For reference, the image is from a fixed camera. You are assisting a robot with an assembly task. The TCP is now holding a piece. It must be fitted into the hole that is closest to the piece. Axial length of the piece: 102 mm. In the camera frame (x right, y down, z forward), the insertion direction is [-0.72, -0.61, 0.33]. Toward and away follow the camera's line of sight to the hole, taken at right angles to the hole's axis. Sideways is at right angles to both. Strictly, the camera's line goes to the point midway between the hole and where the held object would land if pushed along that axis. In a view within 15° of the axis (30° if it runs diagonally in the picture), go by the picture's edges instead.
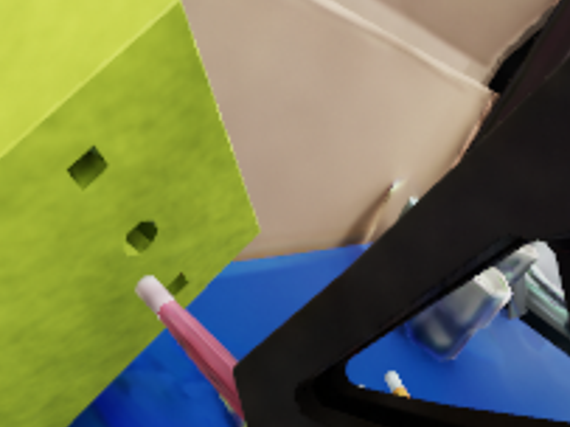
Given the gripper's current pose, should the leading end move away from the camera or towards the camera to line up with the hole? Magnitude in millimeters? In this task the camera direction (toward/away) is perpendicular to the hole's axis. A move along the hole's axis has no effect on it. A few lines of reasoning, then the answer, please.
Leading end at (142, 282), hole at (140, 238)
Gap along the axis ≈ 10.2 mm
Pushed straight in, it lands at (112, 254)
Its miss has a component of 9.8 px towards the camera
Scale that way ≈ 2.68 px/mm
Offset = 9.8 / 2.68 = 3.7 mm
So: away, 3.7 mm
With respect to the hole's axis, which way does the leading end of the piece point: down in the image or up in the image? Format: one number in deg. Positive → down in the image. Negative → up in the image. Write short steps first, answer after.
Leading end at (142, 282)
20 mm back along its center line: (202, 349)
If it were straight, that would be at (207, 341)
The difference has a component of 9.2 px down in the image
At about 5.05 px/mm, that's 9.2 / 5.05 = 1.8 mm
Its tail end leans asin(1.8 / 20) = 5° that way, so its leading end points up in the image
So: -5
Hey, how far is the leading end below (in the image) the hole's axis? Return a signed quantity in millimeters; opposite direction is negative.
6.7
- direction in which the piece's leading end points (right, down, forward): [-0.67, -0.68, 0.29]
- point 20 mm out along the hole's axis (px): (201, 291)
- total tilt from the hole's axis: 6°
